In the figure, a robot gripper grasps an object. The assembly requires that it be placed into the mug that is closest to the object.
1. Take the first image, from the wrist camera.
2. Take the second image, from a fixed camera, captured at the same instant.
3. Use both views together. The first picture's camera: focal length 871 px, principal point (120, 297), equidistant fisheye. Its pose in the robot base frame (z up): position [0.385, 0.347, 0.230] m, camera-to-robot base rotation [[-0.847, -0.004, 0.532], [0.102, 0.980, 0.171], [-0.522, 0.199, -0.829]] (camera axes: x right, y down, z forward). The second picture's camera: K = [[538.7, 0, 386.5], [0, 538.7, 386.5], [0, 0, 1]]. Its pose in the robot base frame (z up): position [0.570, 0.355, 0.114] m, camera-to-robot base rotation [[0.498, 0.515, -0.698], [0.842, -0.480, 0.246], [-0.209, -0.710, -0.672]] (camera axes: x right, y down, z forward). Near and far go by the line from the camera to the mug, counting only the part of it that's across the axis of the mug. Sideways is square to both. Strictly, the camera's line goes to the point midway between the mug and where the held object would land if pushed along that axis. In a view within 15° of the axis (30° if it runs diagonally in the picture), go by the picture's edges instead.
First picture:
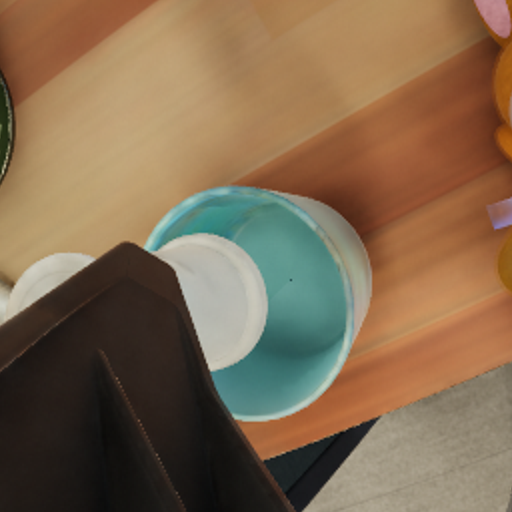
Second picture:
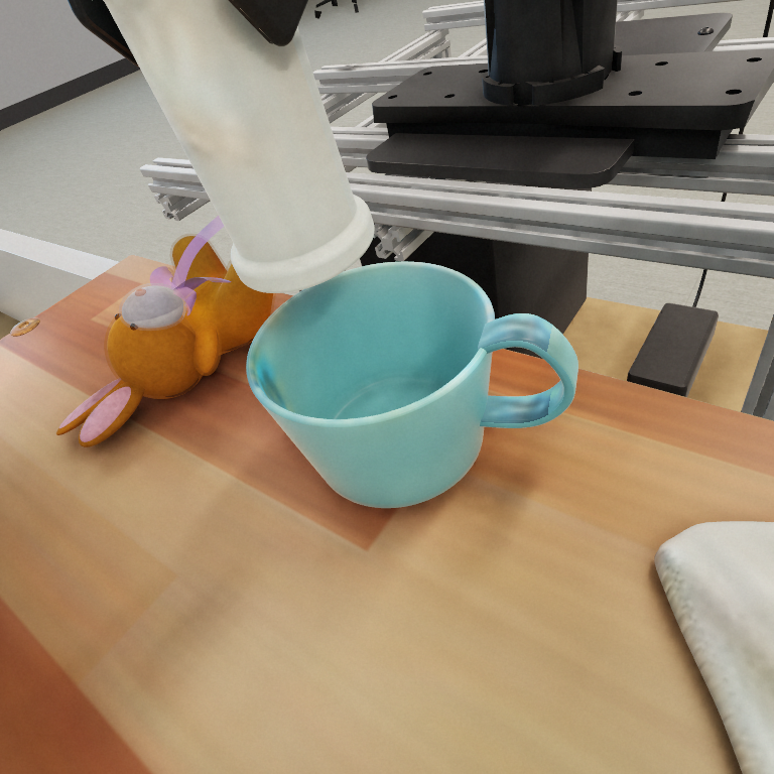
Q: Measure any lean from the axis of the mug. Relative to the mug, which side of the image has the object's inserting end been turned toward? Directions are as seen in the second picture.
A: Right
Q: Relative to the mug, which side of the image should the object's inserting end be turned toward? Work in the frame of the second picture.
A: Left
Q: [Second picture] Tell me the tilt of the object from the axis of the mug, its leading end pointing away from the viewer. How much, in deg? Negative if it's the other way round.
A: 2
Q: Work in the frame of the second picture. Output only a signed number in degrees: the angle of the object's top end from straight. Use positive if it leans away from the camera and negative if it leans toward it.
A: -2
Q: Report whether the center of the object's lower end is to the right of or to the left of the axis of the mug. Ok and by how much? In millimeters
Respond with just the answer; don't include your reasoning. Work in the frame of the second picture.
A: 7 mm left
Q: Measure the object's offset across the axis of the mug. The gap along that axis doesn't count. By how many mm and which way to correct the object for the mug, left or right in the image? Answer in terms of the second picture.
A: 7 mm right
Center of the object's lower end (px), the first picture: (206, 301)
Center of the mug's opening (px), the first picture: (237, 307)
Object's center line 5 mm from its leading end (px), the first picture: (196, 304)
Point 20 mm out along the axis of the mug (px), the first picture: (201, 325)
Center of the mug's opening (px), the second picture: (366, 329)
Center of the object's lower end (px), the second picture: (306, 249)
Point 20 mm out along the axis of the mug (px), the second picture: (343, 254)
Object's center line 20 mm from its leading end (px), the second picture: (266, 155)
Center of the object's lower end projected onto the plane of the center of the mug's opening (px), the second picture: (336, 335)
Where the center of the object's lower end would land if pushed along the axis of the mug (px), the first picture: (248, 281)
